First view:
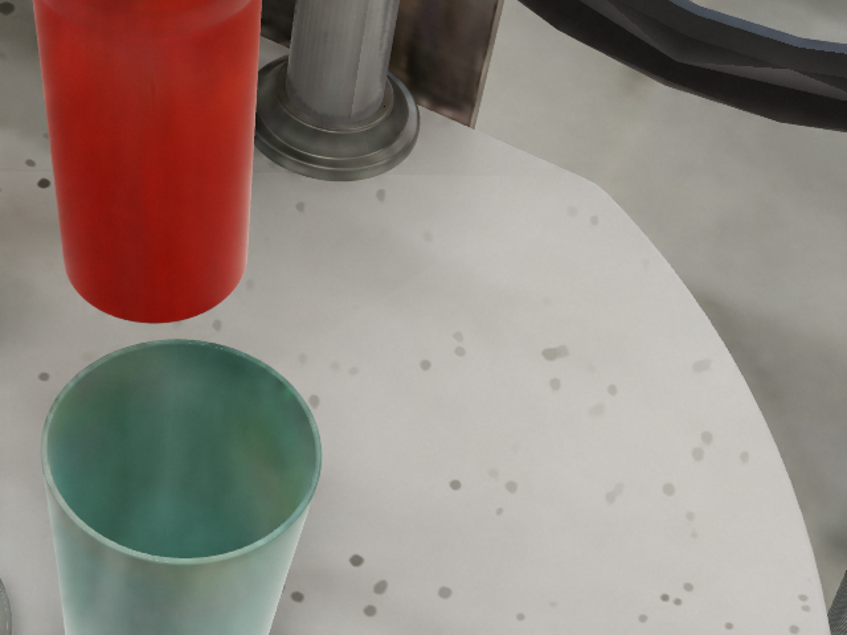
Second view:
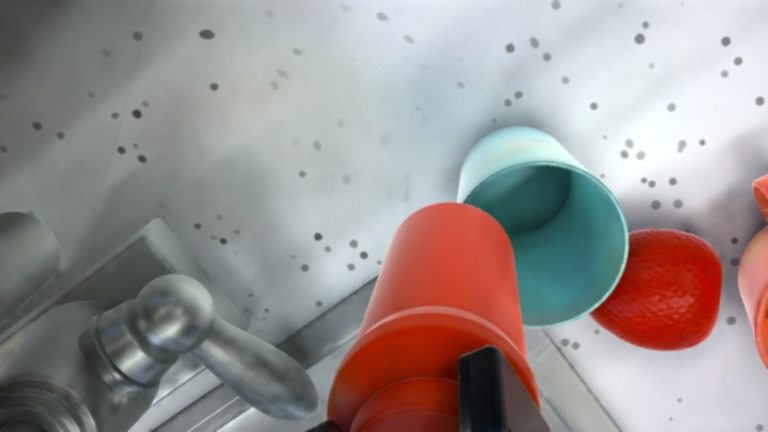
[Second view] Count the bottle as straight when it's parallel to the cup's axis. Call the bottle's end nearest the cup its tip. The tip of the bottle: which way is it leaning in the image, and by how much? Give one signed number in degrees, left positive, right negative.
-4.0°
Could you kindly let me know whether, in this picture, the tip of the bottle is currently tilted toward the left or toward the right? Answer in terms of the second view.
The tip is tilted toward the right.
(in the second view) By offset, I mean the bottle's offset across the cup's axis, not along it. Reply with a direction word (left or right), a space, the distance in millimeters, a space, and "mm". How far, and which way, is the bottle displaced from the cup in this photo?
left 23 mm
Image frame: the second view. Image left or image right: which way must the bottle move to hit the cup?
Image right
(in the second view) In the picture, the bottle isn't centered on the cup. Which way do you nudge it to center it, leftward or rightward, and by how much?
Rightward, 23 mm
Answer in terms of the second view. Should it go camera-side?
No.
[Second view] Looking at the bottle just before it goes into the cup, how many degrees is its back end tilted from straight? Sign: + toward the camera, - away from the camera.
-1.6°
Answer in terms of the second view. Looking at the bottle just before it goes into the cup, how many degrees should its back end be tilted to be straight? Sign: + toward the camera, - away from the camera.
+1.6°
